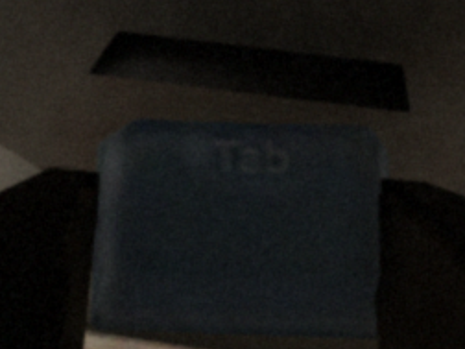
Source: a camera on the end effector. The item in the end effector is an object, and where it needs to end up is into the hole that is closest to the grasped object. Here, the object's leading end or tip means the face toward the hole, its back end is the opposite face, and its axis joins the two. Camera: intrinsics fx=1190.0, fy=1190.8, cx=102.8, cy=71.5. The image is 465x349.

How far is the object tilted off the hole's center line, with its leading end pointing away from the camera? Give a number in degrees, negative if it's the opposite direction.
0

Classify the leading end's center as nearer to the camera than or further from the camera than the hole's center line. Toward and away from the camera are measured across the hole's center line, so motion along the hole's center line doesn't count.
Further

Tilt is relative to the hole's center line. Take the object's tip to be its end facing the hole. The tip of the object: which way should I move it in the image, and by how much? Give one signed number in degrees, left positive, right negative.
-6°

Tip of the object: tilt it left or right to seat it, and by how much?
Right by 6°

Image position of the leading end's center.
(246, 128)

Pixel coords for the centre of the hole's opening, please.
(252, 71)

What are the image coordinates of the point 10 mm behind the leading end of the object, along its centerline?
(246, 234)

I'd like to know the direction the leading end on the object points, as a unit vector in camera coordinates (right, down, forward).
[0.04, -0.93, 0.36]

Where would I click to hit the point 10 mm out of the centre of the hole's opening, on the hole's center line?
(241, 180)

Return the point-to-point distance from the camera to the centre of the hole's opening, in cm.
10.6 cm

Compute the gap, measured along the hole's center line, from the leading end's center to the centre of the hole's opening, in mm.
3.2

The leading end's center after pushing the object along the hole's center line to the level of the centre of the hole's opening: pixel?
(249, 96)

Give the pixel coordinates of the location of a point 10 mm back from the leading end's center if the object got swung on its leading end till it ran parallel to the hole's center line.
(235, 234)
